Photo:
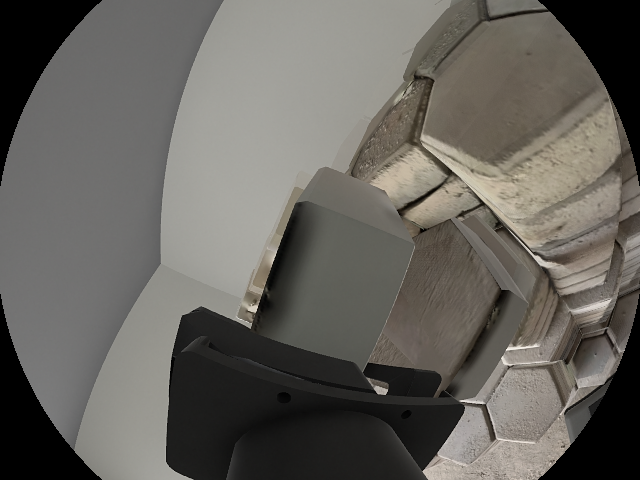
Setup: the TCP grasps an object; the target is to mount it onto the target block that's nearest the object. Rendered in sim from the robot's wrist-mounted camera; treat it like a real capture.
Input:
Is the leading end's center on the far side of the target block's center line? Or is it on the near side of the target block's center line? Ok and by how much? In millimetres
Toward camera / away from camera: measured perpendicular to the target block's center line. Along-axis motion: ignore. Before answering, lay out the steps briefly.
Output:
Leading end at [349, 296], target block at [412, 306]
Gap along the axis ≈ 77.3 mm
Pushed straight on, it lands at [404, 313]
Its miss has a component of 5.8 px to the far side
Scale that way ≈ 0.57 px/mm
Offset = 5.8 / 0.57 = 10.2 mm
Answer: 10.2 mm to the far side
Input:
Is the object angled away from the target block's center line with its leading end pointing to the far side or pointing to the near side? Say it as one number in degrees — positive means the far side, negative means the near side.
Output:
-12
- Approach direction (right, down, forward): [0.89, 0.38, 0.26]
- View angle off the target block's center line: 46 deg
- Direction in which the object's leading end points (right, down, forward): [0.93, 0.35, 0.07]
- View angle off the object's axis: 74 deg
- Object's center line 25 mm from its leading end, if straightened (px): [327, 289]
